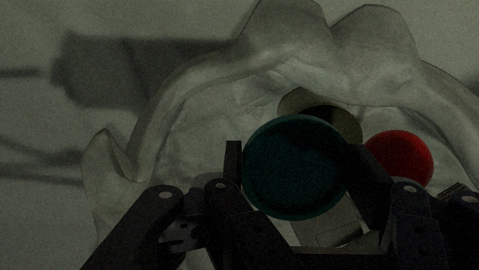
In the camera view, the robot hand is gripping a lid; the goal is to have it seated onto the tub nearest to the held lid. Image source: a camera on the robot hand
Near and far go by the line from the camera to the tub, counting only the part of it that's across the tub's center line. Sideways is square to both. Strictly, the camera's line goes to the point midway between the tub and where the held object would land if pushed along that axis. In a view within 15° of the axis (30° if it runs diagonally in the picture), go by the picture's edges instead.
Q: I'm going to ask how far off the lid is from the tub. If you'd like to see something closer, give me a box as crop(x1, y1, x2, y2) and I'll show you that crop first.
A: crop(180, 10, 410, 240)
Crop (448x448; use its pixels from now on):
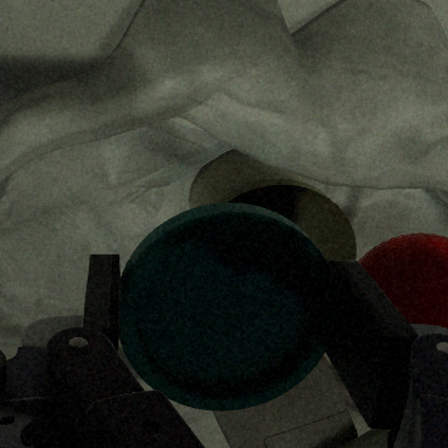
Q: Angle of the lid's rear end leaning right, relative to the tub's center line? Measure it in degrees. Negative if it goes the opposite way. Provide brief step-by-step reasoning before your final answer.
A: Leading end at (222, 303)
10 mm back along its center line: (229, 323)
If it were straight, that would be at (229, 326)
The difference has a component of 1.2 px right
At about 4.5 px/mm, that's 1.2 / 4.5 = 0.3 mm
Its rear end leans asin(0.3 / 10) = 2° that way, so its leading end points left
Answer: +2
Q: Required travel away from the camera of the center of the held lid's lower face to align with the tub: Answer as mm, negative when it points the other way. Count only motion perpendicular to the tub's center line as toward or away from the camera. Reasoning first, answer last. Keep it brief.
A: Leading end at (222, 303), tub at (274, 262)
Gap along the axis ≈ 30.9 mm
Pushed straight on, it lands at (205, 248)
Its miss has a component of 38.2 px towards the camera
Scale that way ≈ 3.19 px/mm
Offset = 38.2 / 3.19 = 12.0 mm
Answer: +12.0
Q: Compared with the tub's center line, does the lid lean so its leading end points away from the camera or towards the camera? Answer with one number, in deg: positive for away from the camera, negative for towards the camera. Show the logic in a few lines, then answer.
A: If it were straight, the lid would be seen about 31° from end-on
It's seen about 27° from end-on
Its rear end leans 31 - 27 = 4° towards the camera, so its leading end points away from the camera
Answer: +4
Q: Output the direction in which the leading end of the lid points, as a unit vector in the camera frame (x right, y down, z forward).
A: [-0.01, -0.35, 0.94]
